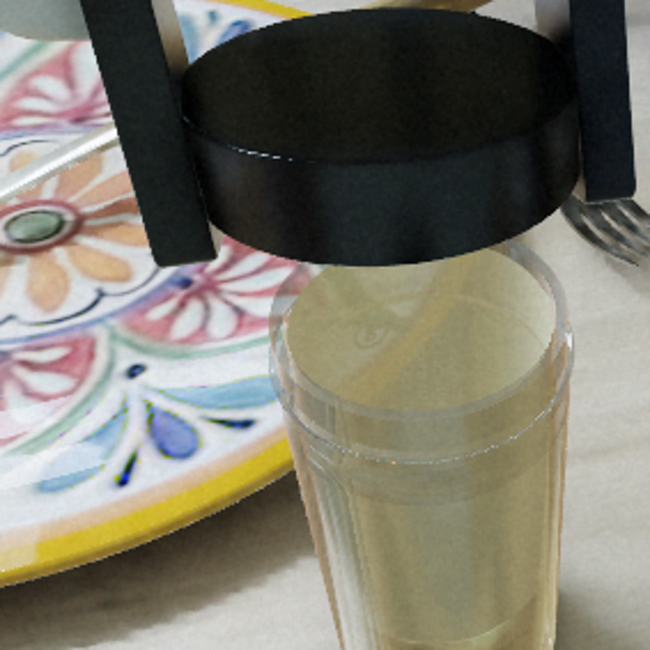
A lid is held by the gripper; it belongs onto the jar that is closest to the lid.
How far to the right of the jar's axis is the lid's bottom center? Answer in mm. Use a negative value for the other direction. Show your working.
Bottom at (393, 166), jar at (421, 310)
Gap along the axis ≈ 26.4 mm
Pushed straight on, it lands at (407, 310)
Its miss has a component of 13.9 px to the left
Scale that way ≈ 6.62 px/mm
Offset = 13.9 / 6.62 = 2.1 mm
So: -2.1
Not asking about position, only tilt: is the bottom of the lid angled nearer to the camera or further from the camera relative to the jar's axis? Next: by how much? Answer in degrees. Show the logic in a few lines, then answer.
Bottom at (393, 166)
10 mm back along its center line: (384, 96)
If it were straight, that would be at (386, 101)
The difference has a component of 5.7 px further from the camera
At about 4.2 px/mm, that's 5.7 / 4.2 = 1.4 mm
Its tail end leans asin(1.4 / 10) = 8° that way, so its bottom points nearer to the camera
So: 8° nearer
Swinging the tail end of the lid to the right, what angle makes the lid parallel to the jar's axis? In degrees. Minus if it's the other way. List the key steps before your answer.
Bottom at (393, 166)
10 mm back along its center line: (384, 96)
If it were straight, that would be at (386, 101)
The difference has a component of 2.0 px to the left
At about 7.99 px/mm, that's 2.0 / 7.99 = 0.3 mm
Its tail end leans asin(0.3 / 10) = 2° that way, so its bottom points to the right
So: 2
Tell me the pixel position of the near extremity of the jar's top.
(433, 421)
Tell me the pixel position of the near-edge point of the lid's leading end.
(400, 267)
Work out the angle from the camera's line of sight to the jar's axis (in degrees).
47
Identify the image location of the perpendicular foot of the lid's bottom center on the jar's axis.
(409, 167)
